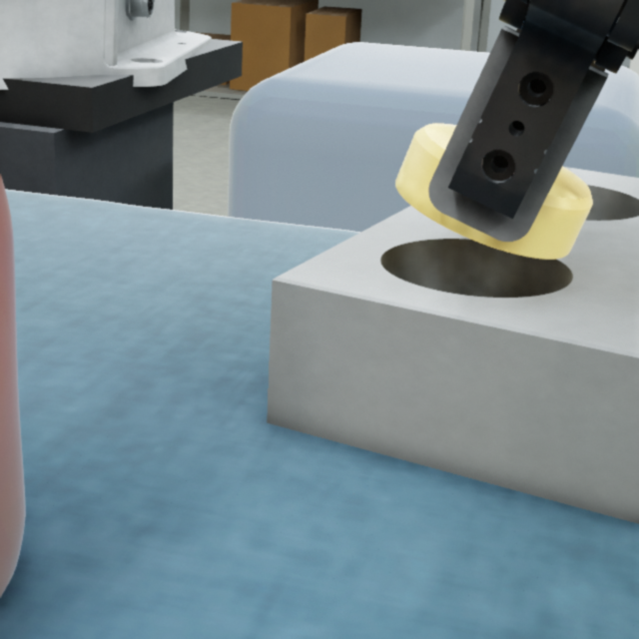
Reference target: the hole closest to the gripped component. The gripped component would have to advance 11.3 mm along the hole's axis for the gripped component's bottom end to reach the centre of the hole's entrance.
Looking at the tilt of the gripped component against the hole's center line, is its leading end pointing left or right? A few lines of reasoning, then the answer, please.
Leading end at (482, 217)
10 mm back along its center line: (498, 176)
If it were straight, that would be at (486, 173)
The difference has a component of 12.1 px right
At about 4.58 px/mm, that's 12.1 / 4.58 = 2.6 mm
Its tail end leans asin(2.6 / 10) = 15° that way, so its leading end points left
Answer: Left

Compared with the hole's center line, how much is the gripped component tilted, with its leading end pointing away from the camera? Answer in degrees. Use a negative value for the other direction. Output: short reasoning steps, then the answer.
If it were straight, the gripped component would be seen about 75° from end-on
It's seen about 75° from end-on
Its tail end leans 75 - 75 = 0°
Answer: 0

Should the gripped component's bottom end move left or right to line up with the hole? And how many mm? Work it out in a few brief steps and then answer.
Leading end at (482, 217), hole at (476, 266)
Gap along the axis ≈ 11.3 mm
Pushed straight in, it lands at (477, 265)
Its miss has a component of 0.8 px right
Scale that way ≈ 4.44 px/mm
Offset = 0.8 / 4.44 = 0.2 mm
Answer: 0.2 mm left
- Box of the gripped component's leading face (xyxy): [393, 178, 569, 260]
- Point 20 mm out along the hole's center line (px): (484, 179)
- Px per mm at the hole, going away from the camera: 1.3
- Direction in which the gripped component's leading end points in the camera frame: [-0.31, 0.87, 0.38]
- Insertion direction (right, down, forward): [-0.05, 0.94, 0.35]
